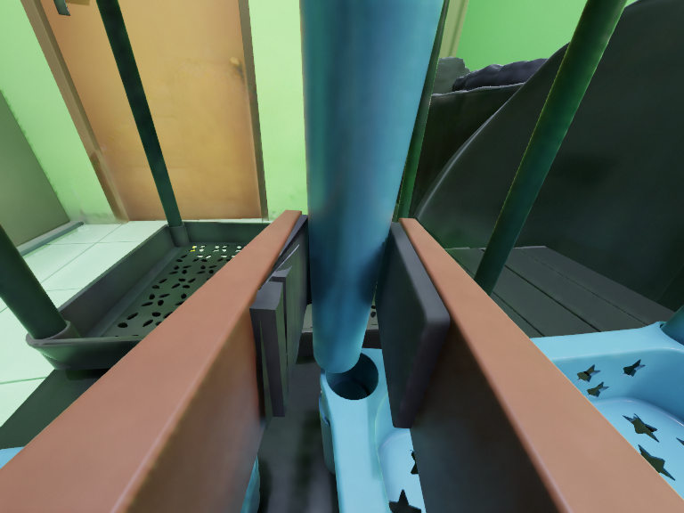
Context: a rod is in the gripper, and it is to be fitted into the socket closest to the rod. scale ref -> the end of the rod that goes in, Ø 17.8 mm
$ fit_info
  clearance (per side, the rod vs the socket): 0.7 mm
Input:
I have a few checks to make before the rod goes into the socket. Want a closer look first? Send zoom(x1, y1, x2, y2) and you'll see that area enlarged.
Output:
zoom(200, 210, 440, 450)
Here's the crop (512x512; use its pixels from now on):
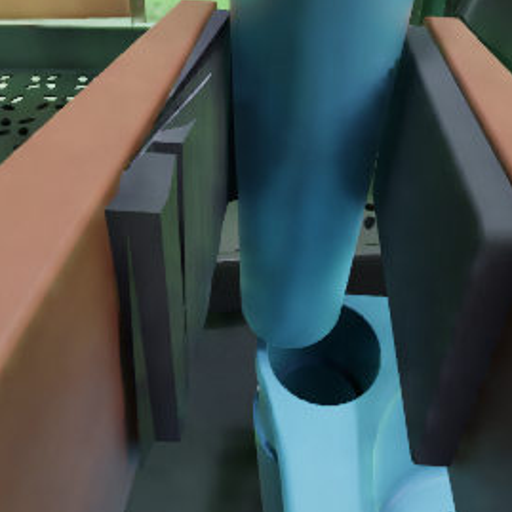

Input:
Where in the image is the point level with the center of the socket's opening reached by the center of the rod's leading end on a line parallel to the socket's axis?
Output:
x=290, y=314

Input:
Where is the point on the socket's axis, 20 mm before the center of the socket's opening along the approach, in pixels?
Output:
x=335, y=265

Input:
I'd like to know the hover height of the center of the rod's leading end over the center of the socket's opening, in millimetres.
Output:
3

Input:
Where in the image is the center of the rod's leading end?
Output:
x=291, y=302

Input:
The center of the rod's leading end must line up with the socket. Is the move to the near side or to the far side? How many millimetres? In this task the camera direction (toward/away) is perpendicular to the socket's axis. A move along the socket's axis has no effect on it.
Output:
5 mm to the near side

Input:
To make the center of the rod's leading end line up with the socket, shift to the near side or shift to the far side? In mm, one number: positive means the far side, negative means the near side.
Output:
-5

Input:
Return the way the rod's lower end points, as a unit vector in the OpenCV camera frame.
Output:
[-0.07, 0.79, 0.60]

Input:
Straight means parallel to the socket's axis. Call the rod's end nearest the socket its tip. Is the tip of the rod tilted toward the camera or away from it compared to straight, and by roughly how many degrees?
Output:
Away from the camera, 7°

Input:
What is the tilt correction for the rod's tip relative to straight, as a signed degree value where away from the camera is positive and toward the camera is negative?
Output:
-7°

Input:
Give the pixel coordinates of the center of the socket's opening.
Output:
x=324, y=346

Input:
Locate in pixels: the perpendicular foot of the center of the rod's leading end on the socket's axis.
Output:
x=325, y=334

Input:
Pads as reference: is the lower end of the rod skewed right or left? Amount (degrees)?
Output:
0°

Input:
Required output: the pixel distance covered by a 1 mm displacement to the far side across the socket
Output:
5.3

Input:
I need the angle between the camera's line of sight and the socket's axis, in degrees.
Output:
34

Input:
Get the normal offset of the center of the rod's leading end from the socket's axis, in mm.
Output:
9
